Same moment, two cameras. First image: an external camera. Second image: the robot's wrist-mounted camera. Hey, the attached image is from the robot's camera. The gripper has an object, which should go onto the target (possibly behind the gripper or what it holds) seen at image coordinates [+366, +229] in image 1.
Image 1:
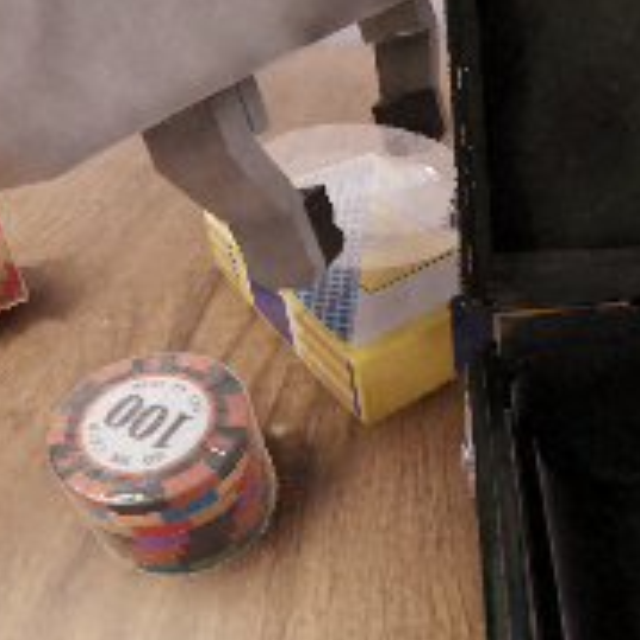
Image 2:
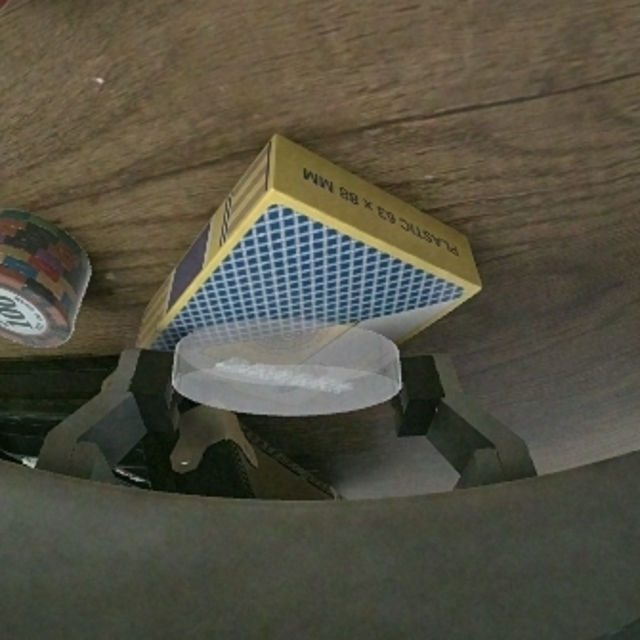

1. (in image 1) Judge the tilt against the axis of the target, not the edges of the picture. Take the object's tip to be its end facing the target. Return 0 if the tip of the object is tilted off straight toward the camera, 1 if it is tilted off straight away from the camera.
1

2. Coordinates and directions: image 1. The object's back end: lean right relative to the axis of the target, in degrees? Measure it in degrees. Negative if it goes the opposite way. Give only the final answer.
9

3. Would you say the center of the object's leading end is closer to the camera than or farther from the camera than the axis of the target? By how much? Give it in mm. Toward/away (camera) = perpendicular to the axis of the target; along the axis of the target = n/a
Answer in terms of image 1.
Farther, 0.1 mm

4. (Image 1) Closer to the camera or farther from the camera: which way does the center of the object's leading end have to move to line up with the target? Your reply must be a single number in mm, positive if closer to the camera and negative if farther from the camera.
0.1
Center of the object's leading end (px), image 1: [359, 202]
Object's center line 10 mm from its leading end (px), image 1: [362, 170]
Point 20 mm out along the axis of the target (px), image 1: [358, 163]
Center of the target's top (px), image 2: [288, 335]
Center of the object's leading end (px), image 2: [287, 359]
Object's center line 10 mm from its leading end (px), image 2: [286, 394]
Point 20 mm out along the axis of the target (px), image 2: [287, 399]
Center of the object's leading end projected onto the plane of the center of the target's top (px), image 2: [287, 333]
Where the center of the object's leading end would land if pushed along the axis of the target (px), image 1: [363, 229]
